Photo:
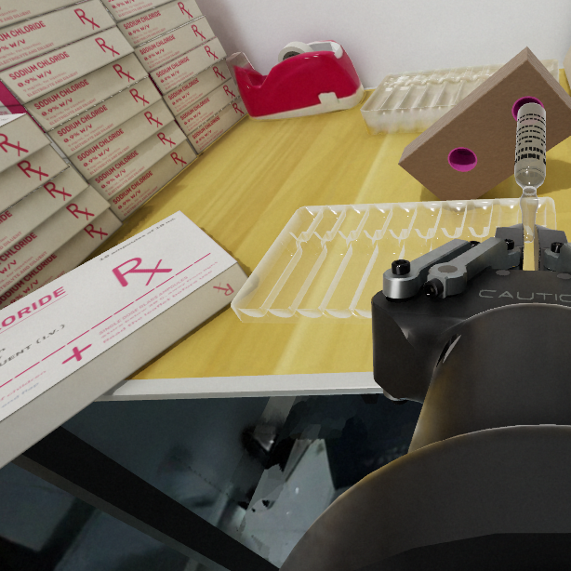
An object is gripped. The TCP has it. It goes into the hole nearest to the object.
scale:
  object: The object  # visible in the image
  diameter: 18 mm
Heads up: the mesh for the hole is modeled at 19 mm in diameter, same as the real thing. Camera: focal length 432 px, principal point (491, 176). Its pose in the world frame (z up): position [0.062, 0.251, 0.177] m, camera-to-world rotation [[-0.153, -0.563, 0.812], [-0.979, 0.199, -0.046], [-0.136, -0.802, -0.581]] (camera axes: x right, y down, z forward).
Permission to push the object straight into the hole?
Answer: Not yet. Swing the object's tail end 17° towards the camera, pivoting on its leading end. Shift the object 2 mm left and 2 mm away from the camera. Then guide it straight in.
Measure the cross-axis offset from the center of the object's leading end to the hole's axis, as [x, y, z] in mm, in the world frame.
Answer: [0.6, 2.4, -1.6]
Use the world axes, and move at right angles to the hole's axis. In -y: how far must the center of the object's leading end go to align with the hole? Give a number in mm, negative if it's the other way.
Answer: -2
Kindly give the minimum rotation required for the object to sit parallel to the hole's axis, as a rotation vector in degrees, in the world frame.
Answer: [4, 16, 3]
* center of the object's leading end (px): (531, 112)
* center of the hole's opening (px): (528, 111)
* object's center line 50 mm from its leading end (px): (530, 174)
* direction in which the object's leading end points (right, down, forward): [0.08, -0.80, 0.60]
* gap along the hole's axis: 5 mm
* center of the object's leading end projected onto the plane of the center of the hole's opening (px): (531, 108)
